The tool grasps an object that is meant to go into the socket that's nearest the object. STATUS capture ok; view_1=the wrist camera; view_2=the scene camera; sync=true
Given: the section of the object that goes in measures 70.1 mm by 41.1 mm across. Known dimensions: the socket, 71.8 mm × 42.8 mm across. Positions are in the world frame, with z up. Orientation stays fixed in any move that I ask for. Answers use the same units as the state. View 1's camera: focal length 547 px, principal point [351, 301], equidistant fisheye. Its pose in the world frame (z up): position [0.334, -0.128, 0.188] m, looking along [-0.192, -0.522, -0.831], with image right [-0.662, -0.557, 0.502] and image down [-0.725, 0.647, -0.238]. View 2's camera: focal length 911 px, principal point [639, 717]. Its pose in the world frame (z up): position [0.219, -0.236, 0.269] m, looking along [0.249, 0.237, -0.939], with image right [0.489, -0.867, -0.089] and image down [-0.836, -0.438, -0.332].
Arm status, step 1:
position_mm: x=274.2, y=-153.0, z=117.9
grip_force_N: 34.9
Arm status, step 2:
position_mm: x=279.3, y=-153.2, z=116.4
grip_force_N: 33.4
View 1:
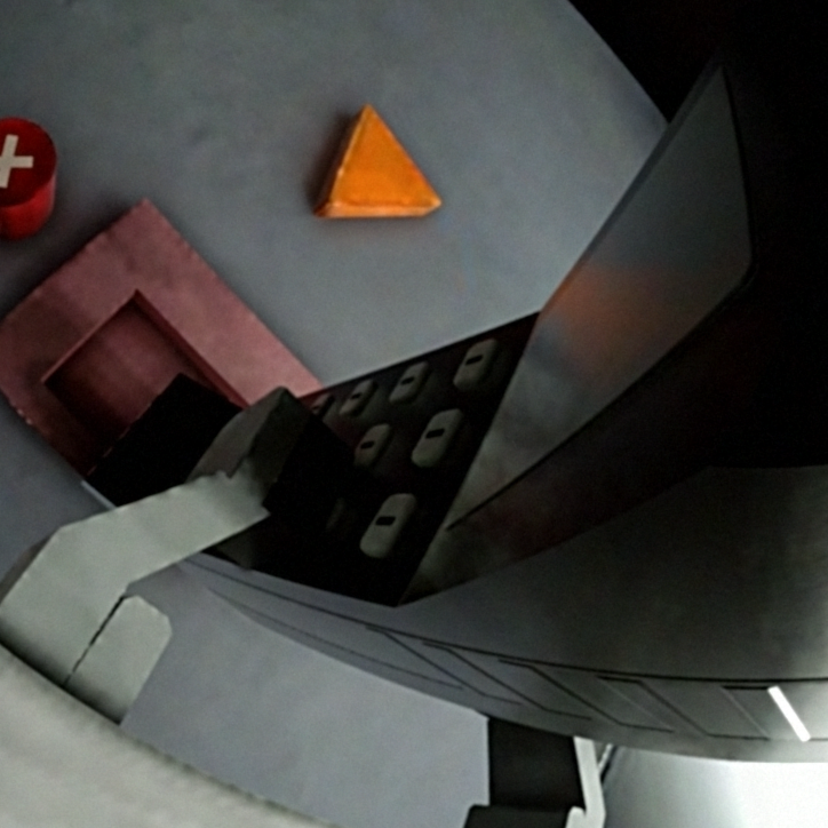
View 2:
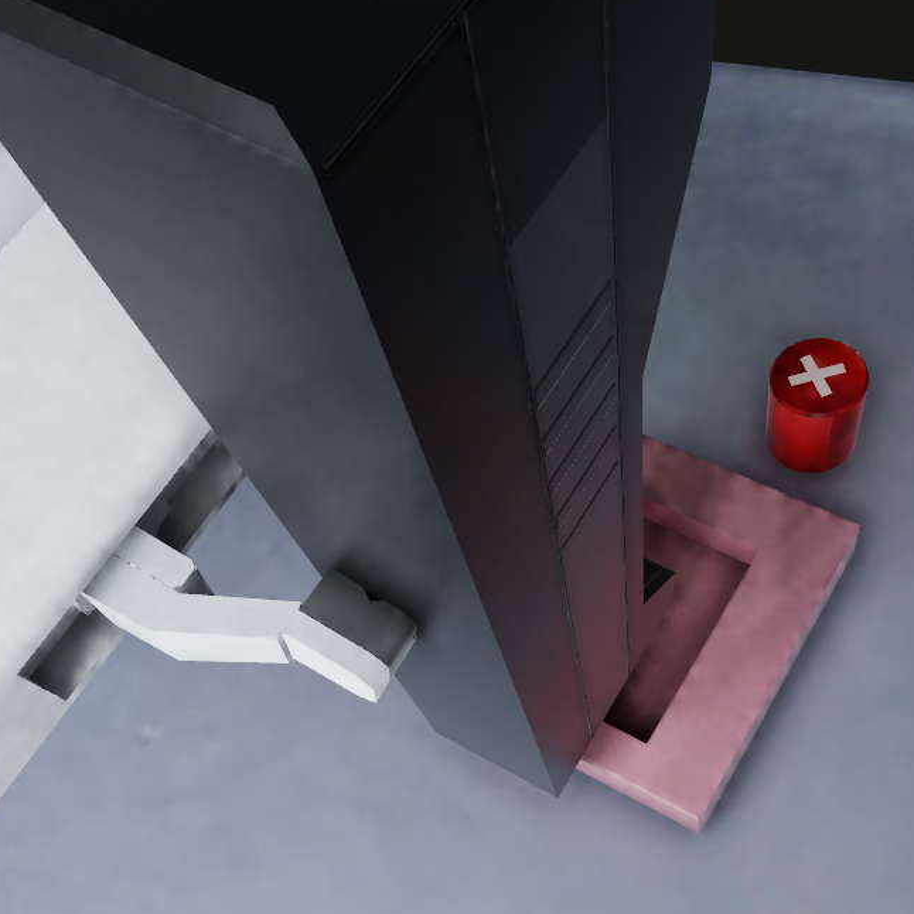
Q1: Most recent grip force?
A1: 33.4 N
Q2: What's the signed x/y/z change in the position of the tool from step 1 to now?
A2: x=5.1, y=-0.2, z=-1.5
